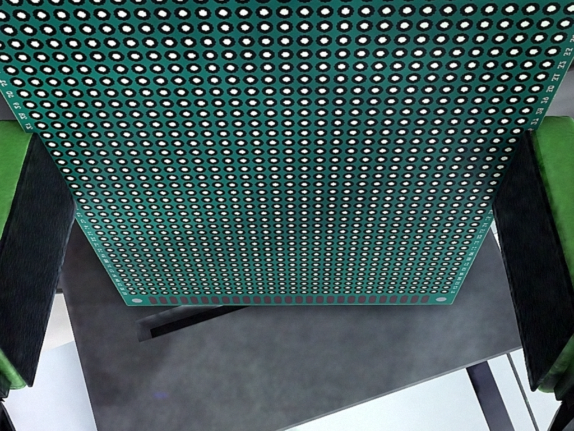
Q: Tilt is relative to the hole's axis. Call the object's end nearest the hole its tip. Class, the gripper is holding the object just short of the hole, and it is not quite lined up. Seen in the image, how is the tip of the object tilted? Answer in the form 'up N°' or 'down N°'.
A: down 15°

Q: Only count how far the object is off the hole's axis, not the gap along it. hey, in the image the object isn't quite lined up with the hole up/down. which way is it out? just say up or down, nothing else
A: down

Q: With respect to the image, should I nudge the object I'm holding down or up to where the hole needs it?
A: up

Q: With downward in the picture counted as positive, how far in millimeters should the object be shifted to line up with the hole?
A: -7.3 mm

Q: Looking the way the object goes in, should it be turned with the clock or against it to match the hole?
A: Against it
